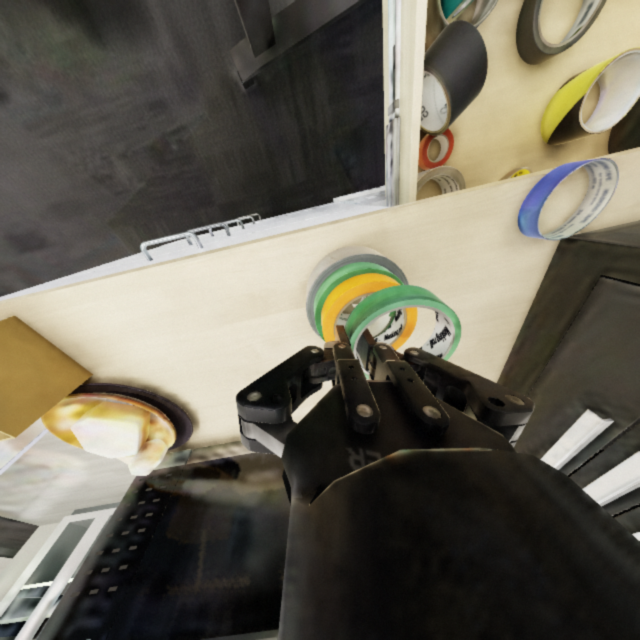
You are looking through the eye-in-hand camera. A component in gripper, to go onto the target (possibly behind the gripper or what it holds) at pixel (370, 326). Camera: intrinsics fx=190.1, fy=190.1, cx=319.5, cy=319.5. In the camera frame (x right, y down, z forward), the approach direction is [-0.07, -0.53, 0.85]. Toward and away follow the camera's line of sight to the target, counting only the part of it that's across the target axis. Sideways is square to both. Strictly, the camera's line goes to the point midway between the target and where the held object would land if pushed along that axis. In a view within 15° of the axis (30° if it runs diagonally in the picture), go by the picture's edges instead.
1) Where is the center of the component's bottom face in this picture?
(392, 330)
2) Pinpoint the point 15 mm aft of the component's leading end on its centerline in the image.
(398, 340)
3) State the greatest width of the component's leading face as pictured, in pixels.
104
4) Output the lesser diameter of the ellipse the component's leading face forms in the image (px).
75
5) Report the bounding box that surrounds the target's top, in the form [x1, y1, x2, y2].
[322, 280, 417, 361]
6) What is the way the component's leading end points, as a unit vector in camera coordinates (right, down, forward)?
[-0.01, -0.55, 0.84]
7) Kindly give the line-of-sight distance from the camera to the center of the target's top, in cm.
21.8 cm
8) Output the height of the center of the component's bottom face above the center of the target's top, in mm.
29
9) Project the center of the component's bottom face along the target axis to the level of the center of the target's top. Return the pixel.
(382, 314)
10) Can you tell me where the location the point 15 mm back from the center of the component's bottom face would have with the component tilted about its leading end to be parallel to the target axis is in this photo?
(399, 340)
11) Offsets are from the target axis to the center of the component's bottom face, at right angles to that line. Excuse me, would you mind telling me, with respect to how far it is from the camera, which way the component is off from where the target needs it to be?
Too near the camera
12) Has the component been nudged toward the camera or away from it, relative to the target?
Toward it
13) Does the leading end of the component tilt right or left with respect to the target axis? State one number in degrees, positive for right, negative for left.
+3.6
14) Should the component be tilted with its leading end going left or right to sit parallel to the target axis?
left
